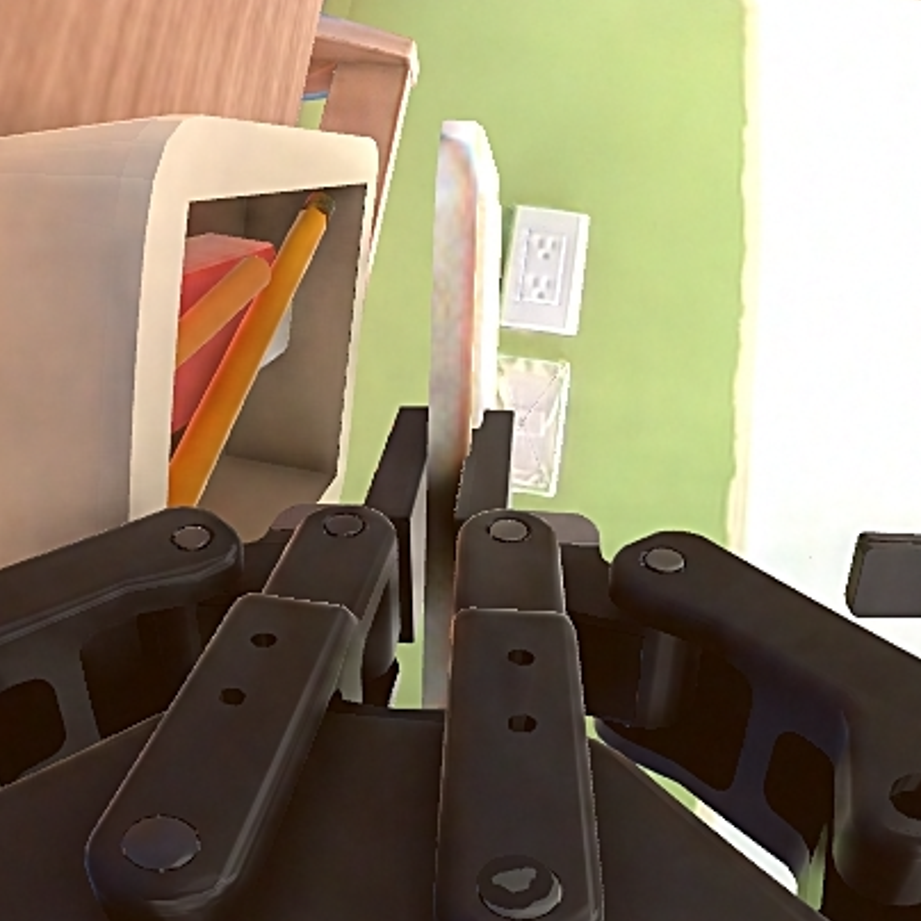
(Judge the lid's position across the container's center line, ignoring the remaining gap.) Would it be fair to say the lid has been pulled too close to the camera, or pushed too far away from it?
pushed
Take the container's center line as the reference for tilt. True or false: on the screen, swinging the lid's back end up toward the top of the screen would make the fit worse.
True
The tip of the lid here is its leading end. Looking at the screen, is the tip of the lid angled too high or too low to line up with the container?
Too low
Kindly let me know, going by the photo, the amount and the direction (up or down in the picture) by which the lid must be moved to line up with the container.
Down, 1.0 mm
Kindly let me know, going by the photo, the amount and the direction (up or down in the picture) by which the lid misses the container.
Up, 1.0 mm
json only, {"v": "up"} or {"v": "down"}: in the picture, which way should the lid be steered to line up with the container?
{"v": "down"}
